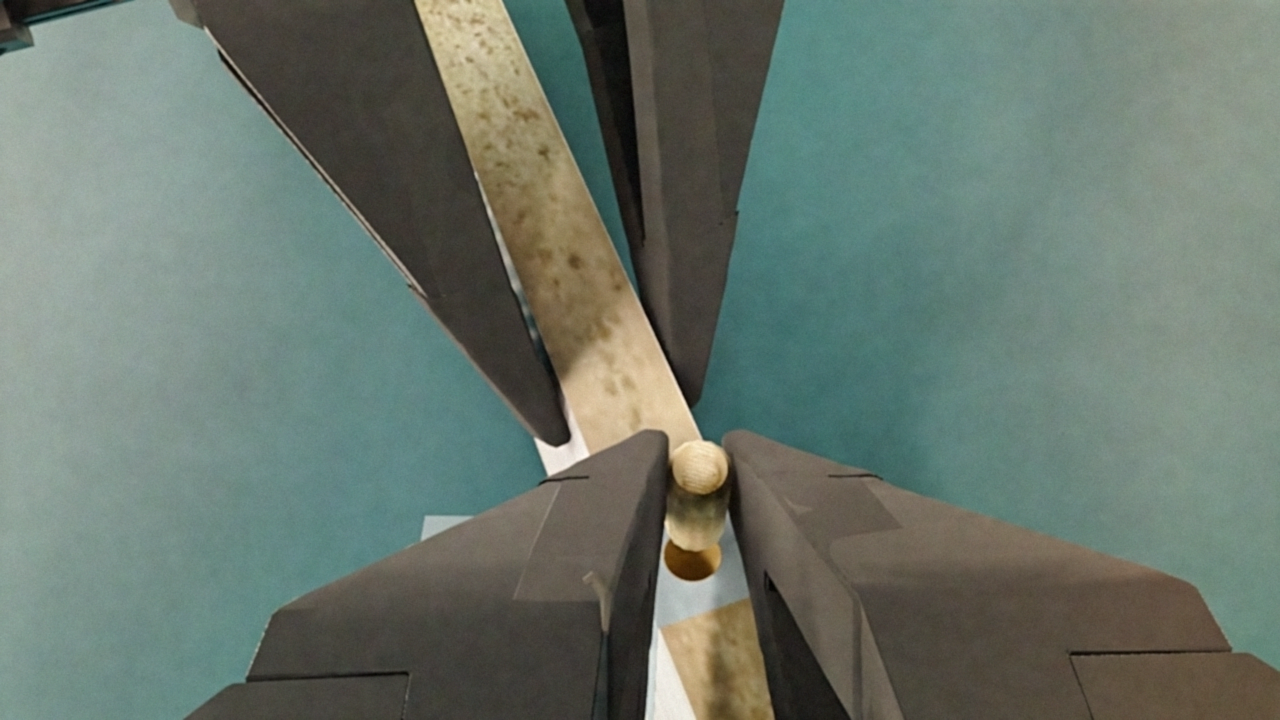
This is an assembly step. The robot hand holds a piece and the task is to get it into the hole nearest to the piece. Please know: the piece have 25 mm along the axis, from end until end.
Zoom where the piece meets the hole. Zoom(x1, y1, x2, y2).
zoom(550, 360, 820, 630)
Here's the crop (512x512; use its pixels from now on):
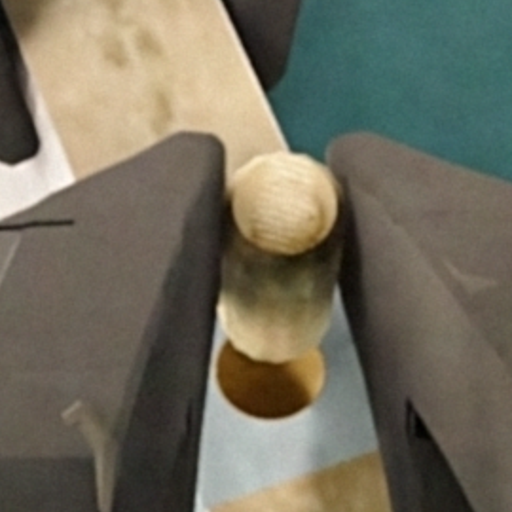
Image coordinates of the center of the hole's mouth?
(269, 370)
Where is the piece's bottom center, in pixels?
(274, 313)
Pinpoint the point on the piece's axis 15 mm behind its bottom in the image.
(280, 250)
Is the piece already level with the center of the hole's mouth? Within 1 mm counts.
no
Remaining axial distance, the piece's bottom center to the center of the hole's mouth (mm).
5 mm
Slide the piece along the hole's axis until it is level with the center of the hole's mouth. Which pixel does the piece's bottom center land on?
(272, 347)
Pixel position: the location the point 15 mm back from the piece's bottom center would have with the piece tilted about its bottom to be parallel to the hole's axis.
(280, 207)
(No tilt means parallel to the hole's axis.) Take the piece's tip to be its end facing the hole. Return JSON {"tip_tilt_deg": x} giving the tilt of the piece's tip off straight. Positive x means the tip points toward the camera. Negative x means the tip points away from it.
{"tip_tilt_deg": -12}
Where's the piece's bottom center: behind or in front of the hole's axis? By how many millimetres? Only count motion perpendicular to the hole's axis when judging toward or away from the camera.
2 mm behind
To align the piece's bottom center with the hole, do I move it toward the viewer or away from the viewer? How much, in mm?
2 mm toward
